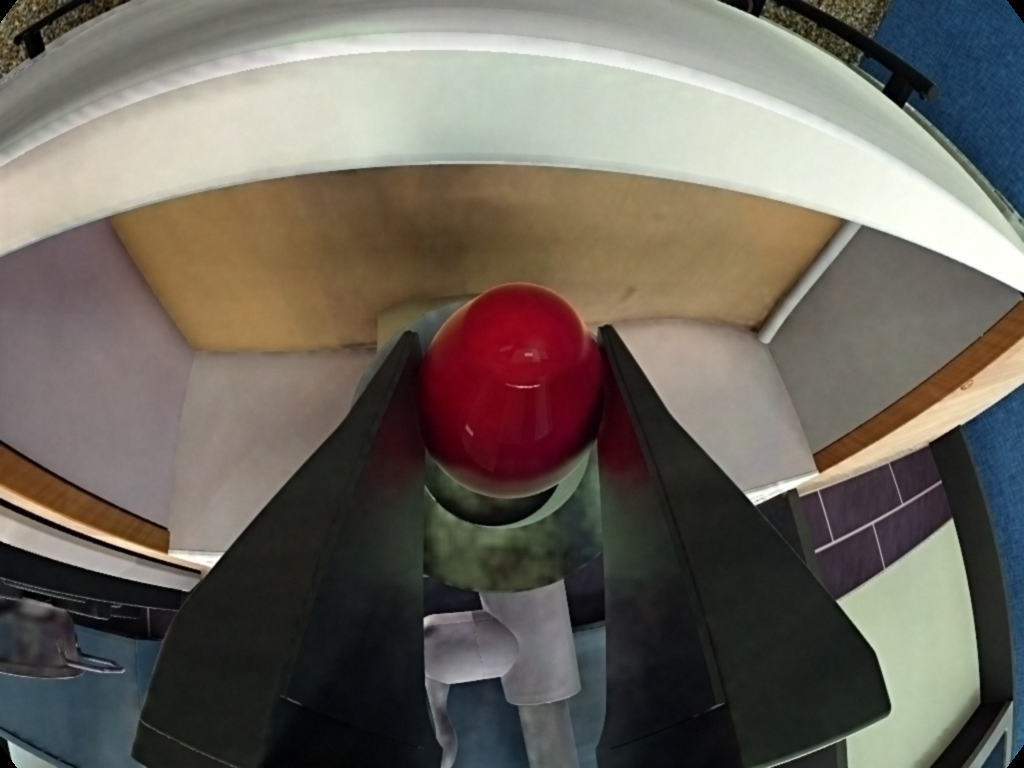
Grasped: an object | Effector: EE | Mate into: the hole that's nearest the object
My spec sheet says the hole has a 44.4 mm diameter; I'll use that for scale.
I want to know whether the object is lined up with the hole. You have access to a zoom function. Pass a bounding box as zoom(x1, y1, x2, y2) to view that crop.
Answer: zoom(370, 300, 750, 680)
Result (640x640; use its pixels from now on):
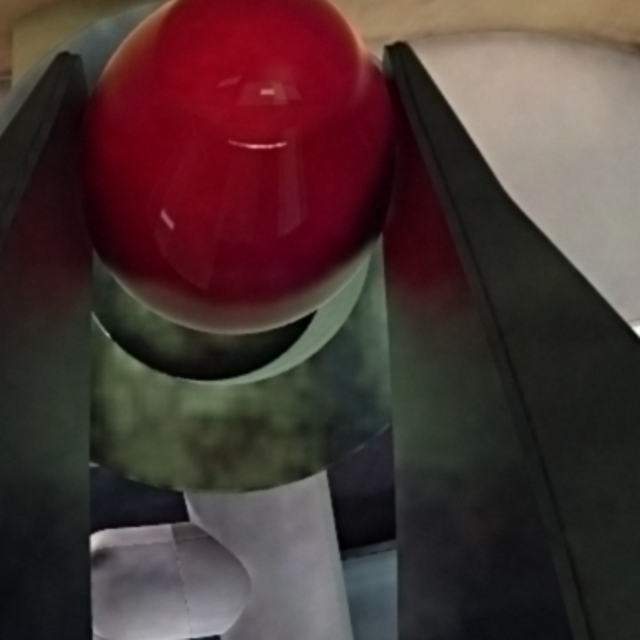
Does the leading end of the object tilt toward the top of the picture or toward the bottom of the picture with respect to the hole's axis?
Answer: Down
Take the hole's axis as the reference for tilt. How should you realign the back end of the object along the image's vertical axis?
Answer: Tilt it down
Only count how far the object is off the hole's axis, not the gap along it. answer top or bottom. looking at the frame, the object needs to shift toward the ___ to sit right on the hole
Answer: bottom
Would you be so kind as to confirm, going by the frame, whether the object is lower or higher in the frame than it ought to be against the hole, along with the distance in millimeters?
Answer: Higher, 4 mm
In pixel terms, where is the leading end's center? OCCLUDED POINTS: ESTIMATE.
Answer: (230, 191)
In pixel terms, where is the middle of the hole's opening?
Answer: (222, 228)
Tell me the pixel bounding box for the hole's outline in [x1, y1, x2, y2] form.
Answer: [66, 85, 370, 383]
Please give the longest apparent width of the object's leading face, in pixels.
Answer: 286
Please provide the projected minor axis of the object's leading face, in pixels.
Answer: 267
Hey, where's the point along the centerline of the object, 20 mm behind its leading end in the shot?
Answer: (243, 131)
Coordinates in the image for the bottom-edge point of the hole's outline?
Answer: (221, 385)
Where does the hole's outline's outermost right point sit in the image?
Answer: (371, 231)
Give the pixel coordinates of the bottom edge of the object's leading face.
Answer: (231, 336)
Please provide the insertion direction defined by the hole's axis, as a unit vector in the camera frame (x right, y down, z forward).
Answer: [-0.13, 0.30, 0.94]
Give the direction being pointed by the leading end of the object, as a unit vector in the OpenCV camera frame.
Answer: [-0.08, 0.40, 0.91]
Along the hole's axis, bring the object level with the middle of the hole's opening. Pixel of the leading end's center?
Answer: (226, 199)
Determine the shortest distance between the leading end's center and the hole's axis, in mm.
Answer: 4
